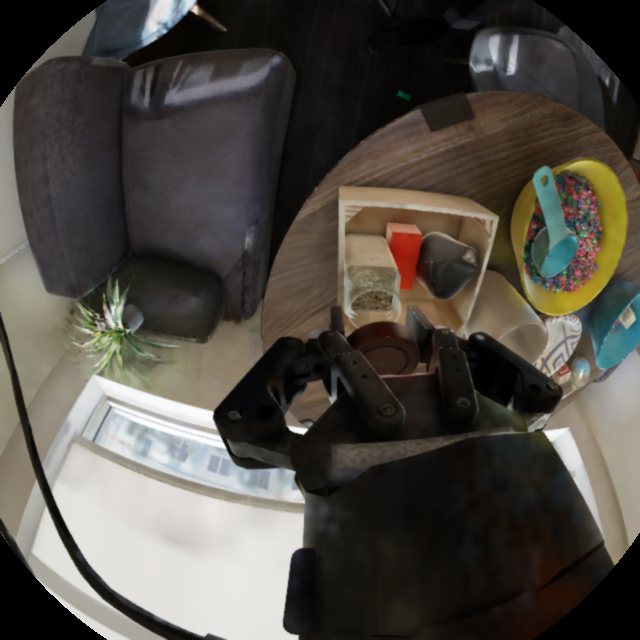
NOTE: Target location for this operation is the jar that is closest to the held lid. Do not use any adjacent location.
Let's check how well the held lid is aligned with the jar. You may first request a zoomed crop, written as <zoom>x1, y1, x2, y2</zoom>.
<zoom>300, 250, 440, 390</zoom>
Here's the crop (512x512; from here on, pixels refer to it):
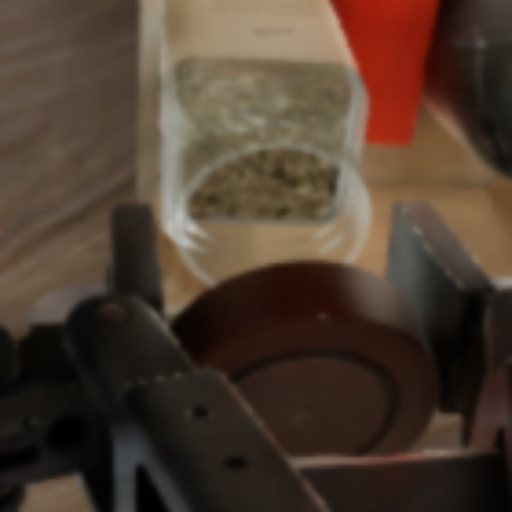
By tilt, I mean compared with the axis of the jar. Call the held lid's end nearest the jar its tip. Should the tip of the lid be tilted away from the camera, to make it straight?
Yes
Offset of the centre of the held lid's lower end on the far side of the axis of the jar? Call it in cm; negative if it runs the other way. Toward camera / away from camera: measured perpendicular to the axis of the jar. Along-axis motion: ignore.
0.0
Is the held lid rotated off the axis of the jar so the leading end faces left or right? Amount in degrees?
2.0 degrees left
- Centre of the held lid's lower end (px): [290, 362]
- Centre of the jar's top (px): [273, 225]
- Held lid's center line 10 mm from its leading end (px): [299, 408]
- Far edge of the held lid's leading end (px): [301, 444]
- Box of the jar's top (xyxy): [175, 139, 370, 301]
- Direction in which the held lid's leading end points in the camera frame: [0.02, -0.65, 0.76]
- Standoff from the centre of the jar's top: 3.7 cm
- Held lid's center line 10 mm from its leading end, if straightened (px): [296, 407]
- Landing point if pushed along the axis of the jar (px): [268, 224]
